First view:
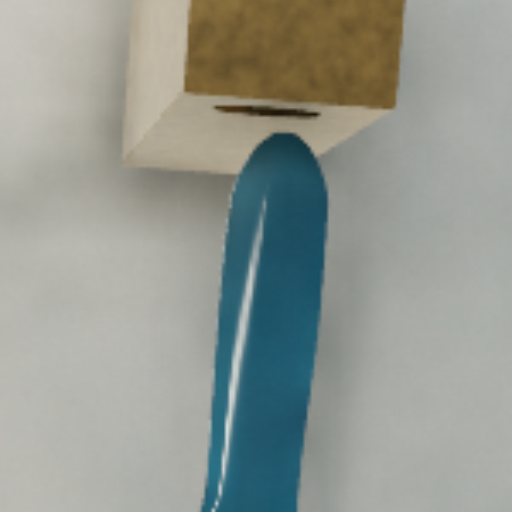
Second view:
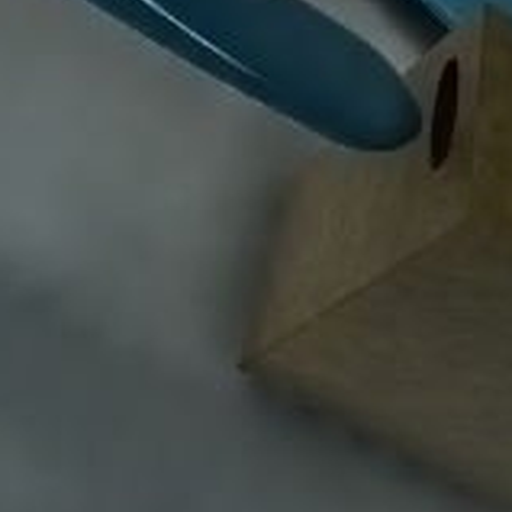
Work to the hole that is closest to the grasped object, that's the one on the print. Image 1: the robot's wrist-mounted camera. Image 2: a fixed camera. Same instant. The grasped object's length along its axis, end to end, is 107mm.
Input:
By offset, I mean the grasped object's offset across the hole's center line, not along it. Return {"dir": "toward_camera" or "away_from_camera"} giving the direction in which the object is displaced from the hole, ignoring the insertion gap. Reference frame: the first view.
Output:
{"dir": "away_from_camera"}
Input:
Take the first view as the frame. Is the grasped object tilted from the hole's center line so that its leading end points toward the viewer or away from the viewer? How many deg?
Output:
0°
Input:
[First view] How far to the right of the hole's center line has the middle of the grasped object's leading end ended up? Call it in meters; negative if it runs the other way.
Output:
0.0025
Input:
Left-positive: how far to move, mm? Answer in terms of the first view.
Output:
2.5 mm
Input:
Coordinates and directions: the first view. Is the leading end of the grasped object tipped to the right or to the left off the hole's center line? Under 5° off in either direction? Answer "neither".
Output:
neither
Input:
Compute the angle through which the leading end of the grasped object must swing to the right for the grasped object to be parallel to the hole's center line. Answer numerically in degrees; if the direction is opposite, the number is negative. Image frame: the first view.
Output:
0
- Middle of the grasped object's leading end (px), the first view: (285, 134)
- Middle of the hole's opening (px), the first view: (266, 111)
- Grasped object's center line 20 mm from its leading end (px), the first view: (271, 292)
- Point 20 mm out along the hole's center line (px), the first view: (254, 271)
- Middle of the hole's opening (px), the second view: (444, 110)
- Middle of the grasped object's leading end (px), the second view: (416, 126)
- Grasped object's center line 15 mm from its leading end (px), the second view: (289, 52)
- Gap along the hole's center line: 0.0024 m
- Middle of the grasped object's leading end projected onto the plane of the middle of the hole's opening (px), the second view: (436, 138)
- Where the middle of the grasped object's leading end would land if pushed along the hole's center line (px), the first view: (286, 115)
